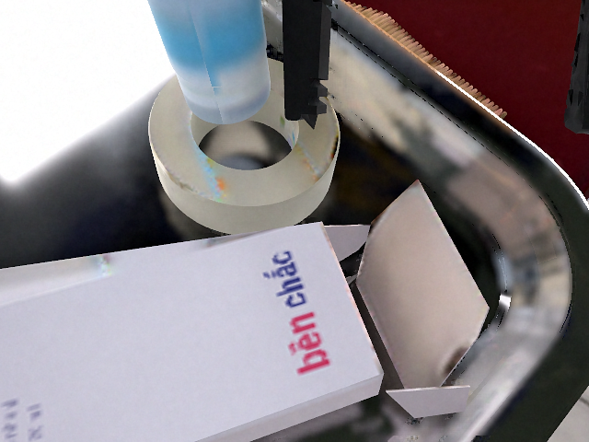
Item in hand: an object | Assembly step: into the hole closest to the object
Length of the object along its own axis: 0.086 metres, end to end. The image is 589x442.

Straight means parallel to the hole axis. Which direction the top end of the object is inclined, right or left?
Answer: It is inclined to the left.
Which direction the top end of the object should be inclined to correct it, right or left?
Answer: It should be inclined to the right.
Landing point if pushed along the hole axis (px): (228, 106)
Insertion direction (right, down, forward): [-0.06, 0.45, 0.89]
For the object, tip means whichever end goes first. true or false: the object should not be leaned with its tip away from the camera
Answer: true
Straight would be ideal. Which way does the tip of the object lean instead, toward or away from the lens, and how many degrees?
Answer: Away from the lens, 2°
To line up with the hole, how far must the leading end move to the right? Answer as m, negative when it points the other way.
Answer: 0.004
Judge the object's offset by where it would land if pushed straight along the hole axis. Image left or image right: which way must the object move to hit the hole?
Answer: Image right
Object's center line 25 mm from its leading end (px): (209, 14)
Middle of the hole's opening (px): (245, 124)
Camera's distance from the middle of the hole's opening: 15.3 cm
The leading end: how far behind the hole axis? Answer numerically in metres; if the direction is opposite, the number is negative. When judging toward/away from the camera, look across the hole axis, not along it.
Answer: 0.006
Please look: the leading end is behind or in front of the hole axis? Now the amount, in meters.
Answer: Behind, 0.006 m
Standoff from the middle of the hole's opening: 0.007 m
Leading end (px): (227, 88)
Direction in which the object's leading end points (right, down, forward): [0.05, 0.41, 0.91]
